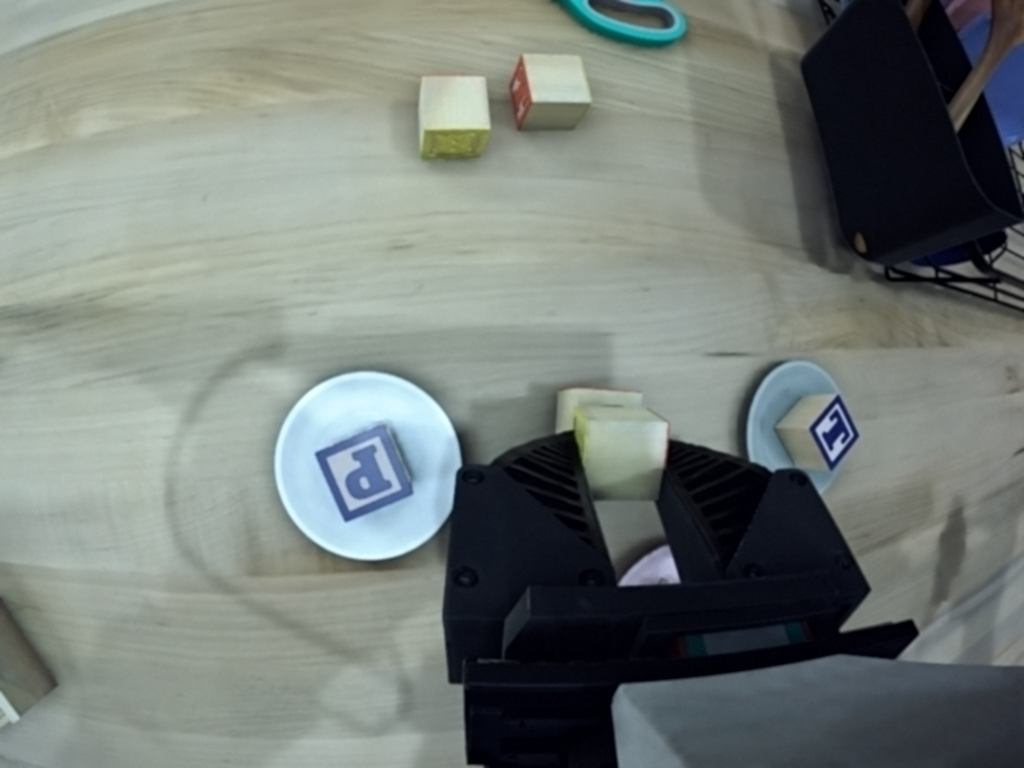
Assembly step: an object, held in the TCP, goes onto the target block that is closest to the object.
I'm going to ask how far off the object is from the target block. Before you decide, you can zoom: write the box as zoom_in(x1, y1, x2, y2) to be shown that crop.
zoom_in(520, 320, 700, 500)
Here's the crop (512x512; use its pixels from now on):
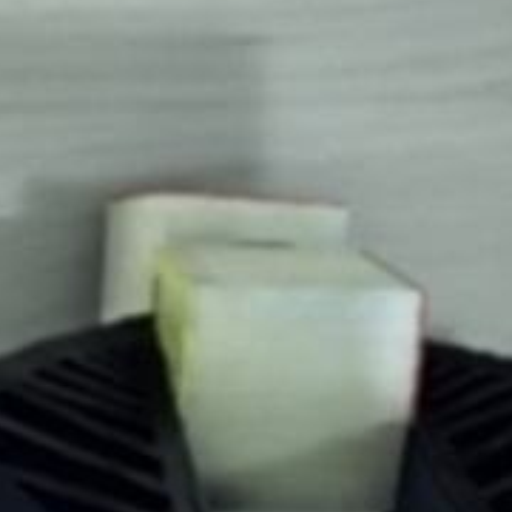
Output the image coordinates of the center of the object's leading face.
[251, 347]
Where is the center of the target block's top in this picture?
[254, 298]
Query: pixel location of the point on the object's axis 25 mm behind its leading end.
[293, 395]
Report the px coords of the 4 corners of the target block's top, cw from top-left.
[166, 187], [349, 201], [338, 404], [154, 400]
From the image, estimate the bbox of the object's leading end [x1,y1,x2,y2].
[139, 242, 361, 445]
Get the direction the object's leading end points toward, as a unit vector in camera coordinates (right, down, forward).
[-0.03, -0.14, 0.99]
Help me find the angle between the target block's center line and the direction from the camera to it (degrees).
23°
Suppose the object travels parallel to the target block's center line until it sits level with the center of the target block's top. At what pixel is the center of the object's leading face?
[234, 344]
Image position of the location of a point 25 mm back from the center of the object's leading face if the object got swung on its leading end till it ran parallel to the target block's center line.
[327, 358]
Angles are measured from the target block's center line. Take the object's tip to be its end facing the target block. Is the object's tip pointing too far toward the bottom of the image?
No
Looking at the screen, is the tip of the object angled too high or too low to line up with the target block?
Too high
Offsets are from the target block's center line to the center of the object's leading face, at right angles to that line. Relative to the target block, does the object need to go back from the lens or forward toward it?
Back from the lens, 2.4 mm.
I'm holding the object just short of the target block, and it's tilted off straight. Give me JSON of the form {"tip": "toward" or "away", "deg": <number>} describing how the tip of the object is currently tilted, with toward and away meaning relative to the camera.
{"tip": "away", "deg": 9}
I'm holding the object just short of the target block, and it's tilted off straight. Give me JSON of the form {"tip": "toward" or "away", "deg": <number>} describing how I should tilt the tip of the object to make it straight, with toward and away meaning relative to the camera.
{"tip": "toward", "deg": 9}
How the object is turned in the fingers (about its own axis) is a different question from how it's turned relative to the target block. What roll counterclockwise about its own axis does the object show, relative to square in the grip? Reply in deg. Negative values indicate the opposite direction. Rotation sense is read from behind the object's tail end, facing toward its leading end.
0
